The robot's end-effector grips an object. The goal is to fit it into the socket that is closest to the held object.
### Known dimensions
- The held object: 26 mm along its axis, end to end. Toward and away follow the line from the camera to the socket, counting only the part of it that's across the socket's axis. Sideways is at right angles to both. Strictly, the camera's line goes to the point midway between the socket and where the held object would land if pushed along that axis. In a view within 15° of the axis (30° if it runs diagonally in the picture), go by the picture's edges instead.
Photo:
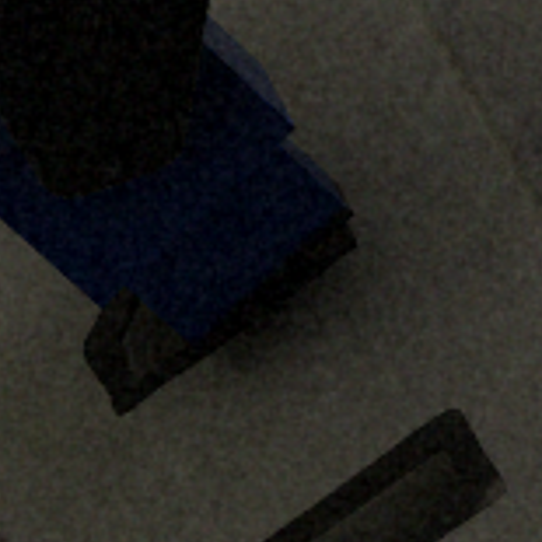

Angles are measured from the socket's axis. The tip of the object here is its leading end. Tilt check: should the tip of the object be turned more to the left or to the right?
left
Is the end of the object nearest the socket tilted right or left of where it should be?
right
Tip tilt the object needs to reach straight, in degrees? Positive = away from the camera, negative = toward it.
+8°
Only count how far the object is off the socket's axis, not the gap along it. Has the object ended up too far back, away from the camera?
No
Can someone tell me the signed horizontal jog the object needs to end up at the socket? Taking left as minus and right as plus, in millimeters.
-4.4 mm
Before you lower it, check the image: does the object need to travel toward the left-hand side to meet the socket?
Yes
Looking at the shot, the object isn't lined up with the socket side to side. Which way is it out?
Right
